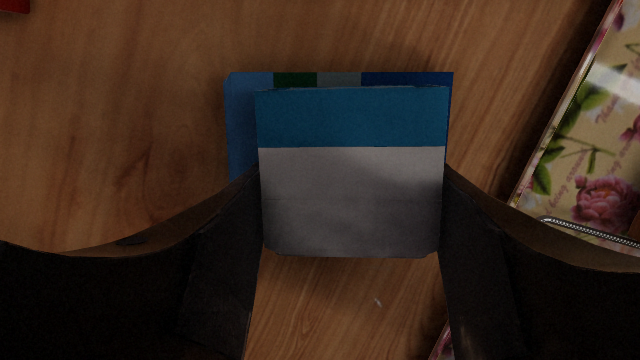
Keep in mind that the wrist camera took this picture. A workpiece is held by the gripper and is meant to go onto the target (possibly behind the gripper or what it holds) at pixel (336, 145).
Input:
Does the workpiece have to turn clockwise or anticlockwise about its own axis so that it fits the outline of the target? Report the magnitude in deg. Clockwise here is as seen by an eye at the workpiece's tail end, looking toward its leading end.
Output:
clockwise, 1 degree
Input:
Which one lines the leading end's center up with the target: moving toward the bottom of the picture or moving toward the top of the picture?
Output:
up
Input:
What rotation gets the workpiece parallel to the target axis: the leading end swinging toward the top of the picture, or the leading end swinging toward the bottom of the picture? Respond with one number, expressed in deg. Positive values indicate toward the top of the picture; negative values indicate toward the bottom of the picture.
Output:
-1
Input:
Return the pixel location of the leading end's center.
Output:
(350, 157)
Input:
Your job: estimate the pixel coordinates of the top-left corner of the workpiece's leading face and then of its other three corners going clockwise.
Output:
(272, 87), (430, 84), (422, 222), (280, 220)
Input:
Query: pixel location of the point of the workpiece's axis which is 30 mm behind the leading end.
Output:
(349, 175)
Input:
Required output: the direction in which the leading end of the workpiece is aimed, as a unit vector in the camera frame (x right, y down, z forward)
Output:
[0.09, -0.28, 0.96]
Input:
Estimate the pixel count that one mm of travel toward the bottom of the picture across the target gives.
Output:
2.2
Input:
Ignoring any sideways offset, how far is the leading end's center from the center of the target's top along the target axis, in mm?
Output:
Hard to tell when looking along the axis: about 5 to 23 mm. A look from the side would help.
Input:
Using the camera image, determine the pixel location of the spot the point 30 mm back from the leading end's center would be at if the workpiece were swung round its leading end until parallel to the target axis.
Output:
(349, 173)
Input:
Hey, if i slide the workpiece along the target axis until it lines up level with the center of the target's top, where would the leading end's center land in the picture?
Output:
(350, 153)
